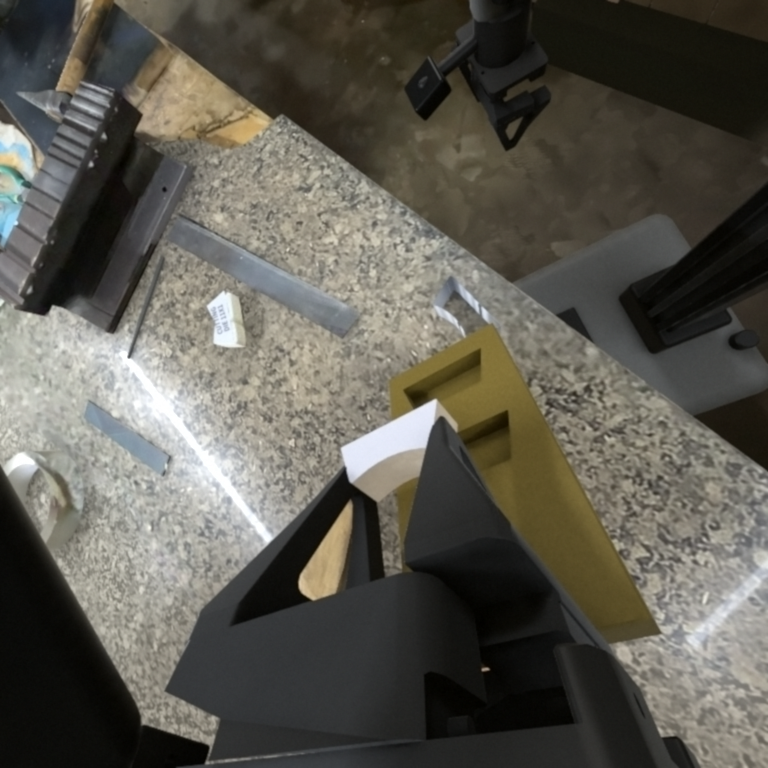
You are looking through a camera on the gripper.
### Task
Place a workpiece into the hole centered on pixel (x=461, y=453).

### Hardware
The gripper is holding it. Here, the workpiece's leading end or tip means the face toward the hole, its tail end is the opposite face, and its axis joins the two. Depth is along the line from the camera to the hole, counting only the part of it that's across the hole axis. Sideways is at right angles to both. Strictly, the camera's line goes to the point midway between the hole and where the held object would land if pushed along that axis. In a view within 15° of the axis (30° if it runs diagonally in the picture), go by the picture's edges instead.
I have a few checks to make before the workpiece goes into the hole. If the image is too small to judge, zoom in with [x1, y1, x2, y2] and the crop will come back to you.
[270, 320, 570, 620]
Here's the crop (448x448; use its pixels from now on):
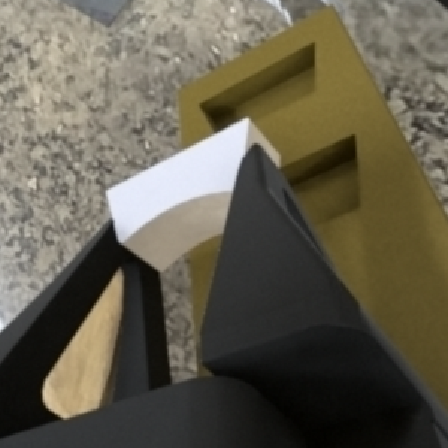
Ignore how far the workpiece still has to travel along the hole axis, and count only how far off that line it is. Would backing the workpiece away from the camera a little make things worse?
No
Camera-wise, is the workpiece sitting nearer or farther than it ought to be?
nearer
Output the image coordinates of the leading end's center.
(211, 217)
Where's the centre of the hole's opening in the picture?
(286, 199)
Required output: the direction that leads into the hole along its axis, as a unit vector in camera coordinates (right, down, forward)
[0.57, 0.62, 0.54]
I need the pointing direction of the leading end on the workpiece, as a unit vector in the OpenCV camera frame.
[0.58, 0.61, 0.54]
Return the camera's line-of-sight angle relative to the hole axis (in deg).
41°
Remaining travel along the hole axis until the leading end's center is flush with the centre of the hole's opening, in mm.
18 mm
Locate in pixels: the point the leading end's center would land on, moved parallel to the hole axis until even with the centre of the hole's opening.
(243, 247)
